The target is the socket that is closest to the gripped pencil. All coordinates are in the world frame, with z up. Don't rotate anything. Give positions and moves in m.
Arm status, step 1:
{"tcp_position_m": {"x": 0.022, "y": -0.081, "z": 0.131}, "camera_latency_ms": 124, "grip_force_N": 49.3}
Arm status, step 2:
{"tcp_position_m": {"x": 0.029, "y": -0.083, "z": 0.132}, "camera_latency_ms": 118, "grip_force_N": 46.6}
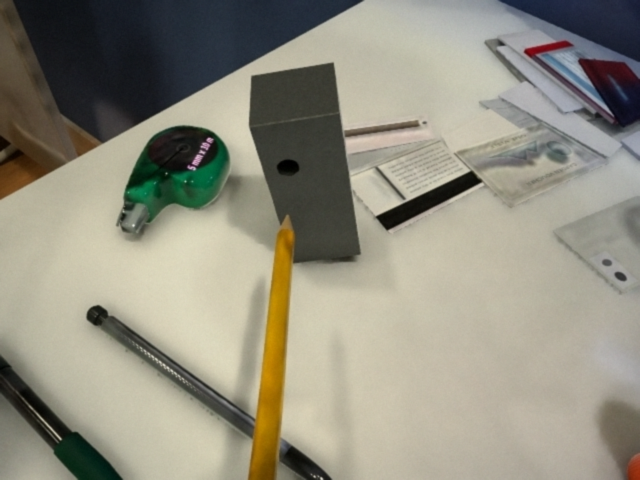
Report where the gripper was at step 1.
{"x": 0.022, "y": -0.081, "z": 0.131}
